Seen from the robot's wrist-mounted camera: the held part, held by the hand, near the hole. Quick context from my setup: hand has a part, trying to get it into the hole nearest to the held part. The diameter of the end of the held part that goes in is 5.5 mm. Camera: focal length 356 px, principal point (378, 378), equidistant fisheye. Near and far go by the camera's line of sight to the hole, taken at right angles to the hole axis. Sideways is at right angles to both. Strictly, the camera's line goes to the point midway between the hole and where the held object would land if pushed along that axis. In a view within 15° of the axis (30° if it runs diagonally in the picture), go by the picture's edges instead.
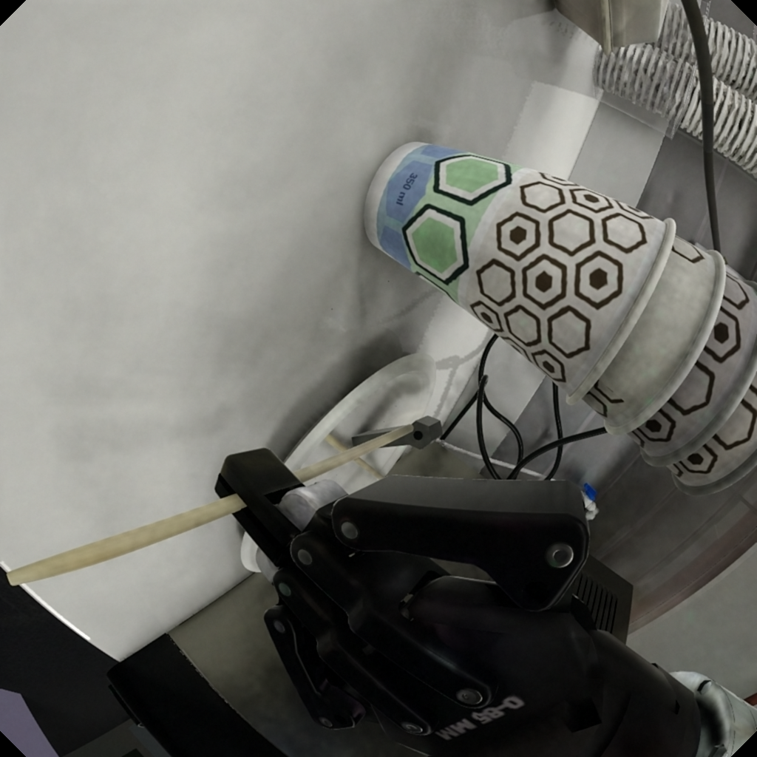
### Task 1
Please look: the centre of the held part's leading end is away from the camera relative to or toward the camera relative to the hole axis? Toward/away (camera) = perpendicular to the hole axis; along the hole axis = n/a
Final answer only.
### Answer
Toward

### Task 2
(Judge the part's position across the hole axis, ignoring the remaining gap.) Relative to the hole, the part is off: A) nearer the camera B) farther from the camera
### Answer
A

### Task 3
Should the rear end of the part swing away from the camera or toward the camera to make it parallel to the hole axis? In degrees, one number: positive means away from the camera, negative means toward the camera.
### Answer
0

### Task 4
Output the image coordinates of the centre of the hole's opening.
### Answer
(418, 435)

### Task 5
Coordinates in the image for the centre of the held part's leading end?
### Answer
(410, 427)

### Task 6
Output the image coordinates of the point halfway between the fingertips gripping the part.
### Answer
(239, 467)

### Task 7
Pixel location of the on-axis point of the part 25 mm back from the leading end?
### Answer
(394, 435)

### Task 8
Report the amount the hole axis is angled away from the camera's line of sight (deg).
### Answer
24

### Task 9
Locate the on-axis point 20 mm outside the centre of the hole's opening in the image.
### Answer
(407, 440)

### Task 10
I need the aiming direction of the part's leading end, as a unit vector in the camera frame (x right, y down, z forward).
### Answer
[0.46, -0.05, 0.89]

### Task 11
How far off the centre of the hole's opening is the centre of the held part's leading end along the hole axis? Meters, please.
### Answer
0.0281 m

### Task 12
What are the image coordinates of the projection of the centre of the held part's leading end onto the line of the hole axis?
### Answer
(403, 443)

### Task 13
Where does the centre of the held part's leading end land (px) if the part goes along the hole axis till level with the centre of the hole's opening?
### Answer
(424, 421)

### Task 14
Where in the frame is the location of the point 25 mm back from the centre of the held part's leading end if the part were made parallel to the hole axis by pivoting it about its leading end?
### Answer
(394, 434)
